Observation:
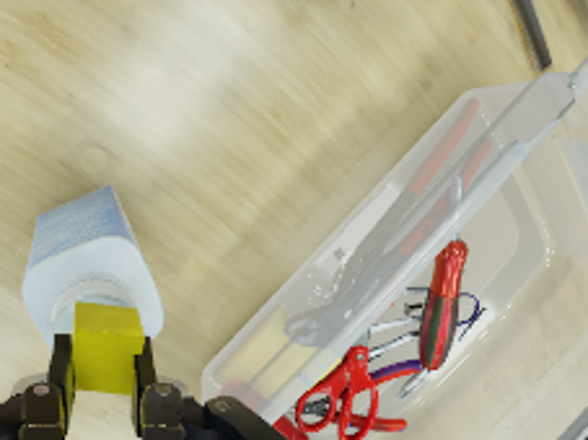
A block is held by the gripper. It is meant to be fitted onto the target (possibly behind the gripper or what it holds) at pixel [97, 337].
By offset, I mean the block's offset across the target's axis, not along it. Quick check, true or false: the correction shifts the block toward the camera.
False
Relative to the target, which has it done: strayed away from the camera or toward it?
toward
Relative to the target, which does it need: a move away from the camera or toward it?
away
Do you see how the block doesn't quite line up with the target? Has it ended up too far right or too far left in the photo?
It's ended up too far right.
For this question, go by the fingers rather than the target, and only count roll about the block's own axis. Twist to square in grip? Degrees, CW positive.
-8°
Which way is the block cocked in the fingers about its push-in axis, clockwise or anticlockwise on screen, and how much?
clockwise, 8°
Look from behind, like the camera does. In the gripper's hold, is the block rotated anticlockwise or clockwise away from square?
It's rotated clockwise by 8 degrees.
